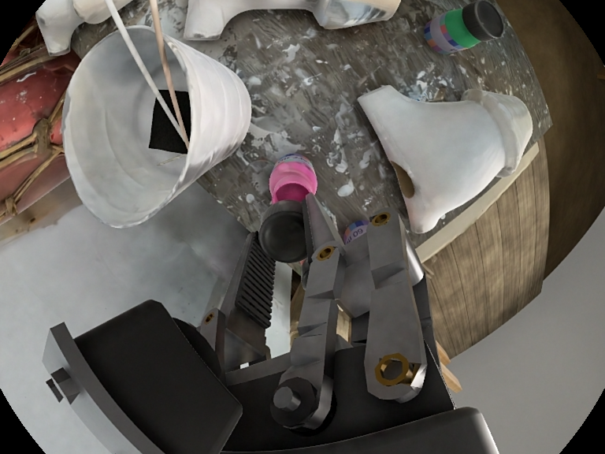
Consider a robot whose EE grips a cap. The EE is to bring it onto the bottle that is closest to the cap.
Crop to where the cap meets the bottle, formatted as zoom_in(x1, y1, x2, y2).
zoom_in(220, 150, 340, 270)
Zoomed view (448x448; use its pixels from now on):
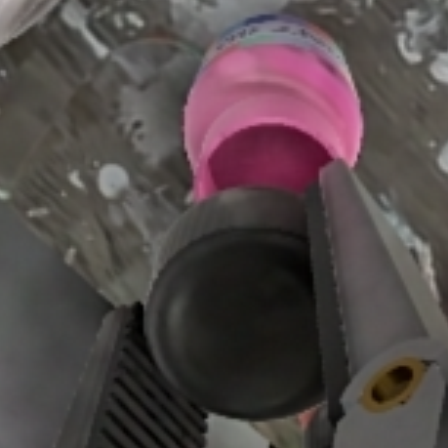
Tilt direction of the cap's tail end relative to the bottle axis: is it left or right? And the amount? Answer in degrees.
1° right
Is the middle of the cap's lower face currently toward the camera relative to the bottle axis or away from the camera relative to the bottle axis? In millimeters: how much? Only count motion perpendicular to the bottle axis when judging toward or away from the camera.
10.9 mm away
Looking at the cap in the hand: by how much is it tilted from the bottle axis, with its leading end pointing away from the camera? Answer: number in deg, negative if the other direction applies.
-1
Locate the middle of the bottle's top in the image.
(270, 191)
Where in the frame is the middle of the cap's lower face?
(257, 282)
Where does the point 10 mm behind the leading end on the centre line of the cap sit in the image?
(257, 310)
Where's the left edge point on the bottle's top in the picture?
(192, 188)
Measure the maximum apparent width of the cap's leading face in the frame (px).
208
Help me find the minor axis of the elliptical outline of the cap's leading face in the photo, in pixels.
185
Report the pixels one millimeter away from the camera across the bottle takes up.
5.2
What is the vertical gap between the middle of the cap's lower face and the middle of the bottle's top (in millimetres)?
15.1
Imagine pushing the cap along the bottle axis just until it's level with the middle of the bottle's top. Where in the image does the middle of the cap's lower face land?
(259, 245)
